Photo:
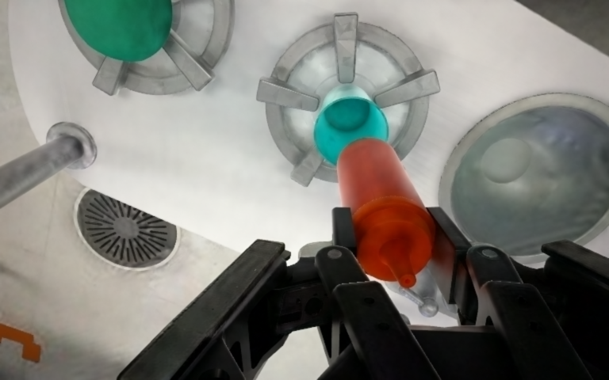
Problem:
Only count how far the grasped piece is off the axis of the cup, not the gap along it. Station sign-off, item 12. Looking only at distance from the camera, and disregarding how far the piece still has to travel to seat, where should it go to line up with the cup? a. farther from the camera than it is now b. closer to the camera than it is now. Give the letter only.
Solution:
b

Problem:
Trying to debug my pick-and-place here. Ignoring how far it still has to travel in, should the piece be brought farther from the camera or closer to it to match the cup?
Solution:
Closer

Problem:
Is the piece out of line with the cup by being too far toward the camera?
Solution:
No

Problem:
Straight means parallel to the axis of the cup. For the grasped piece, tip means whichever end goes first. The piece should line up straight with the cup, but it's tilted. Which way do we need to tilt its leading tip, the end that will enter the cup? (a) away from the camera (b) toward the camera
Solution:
a

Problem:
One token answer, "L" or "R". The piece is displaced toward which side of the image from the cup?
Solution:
R

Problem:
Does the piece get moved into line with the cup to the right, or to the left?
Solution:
left

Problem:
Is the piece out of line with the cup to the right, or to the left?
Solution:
right
